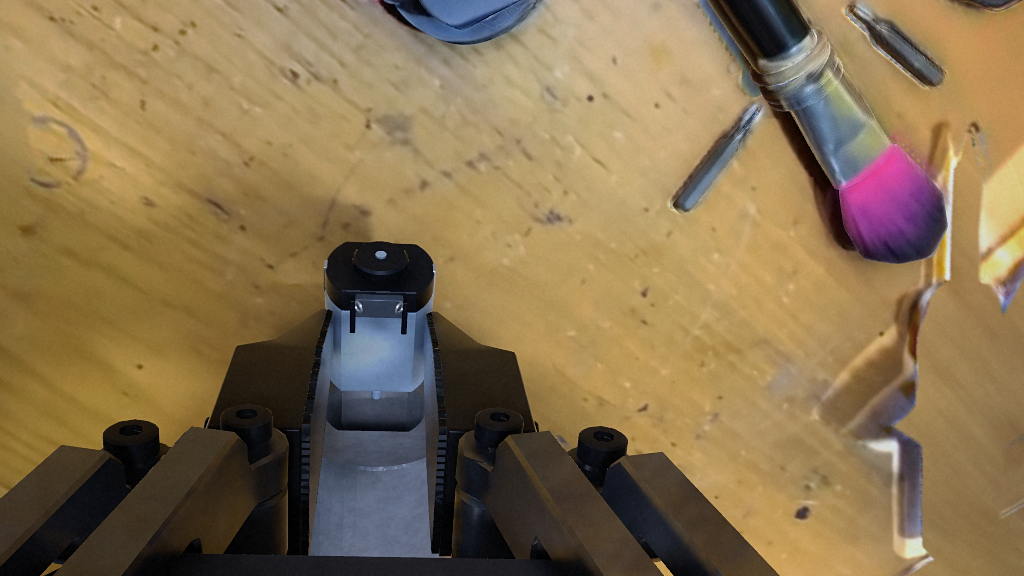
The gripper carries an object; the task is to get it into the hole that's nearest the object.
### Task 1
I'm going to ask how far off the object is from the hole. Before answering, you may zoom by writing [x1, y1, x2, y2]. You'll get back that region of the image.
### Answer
[190, 180, 490, 480]
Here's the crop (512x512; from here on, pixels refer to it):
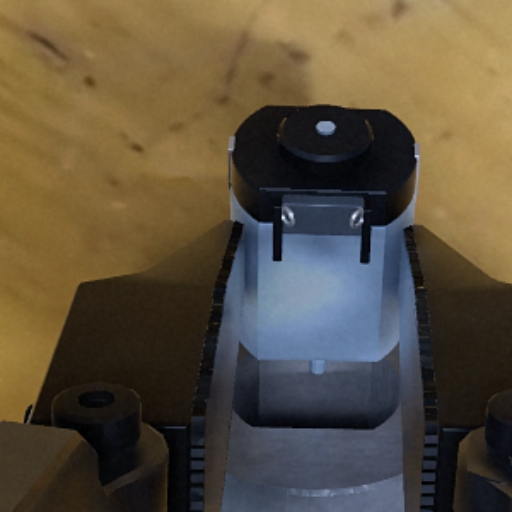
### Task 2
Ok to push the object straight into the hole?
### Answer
No. Tilt the object's tail end 9° further from the camera, pivoting on its leading end. Then push it straight in.
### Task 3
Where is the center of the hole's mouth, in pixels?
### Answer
[314, 387]
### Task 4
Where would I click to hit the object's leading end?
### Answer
[317, 369]
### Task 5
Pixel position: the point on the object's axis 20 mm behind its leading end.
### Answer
[322, 242]
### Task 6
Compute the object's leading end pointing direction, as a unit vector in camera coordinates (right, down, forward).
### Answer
[-0.11, 0.78, 0.62]
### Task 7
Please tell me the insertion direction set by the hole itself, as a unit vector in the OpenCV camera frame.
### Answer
[-0.10, 0.86, 0.49]
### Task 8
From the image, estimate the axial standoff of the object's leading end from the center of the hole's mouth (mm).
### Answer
2.4
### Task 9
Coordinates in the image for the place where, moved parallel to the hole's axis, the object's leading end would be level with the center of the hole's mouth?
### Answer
[317, 386]
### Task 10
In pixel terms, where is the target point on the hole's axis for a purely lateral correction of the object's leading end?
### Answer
[315, 371]
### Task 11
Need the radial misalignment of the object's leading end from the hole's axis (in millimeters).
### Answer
0.4
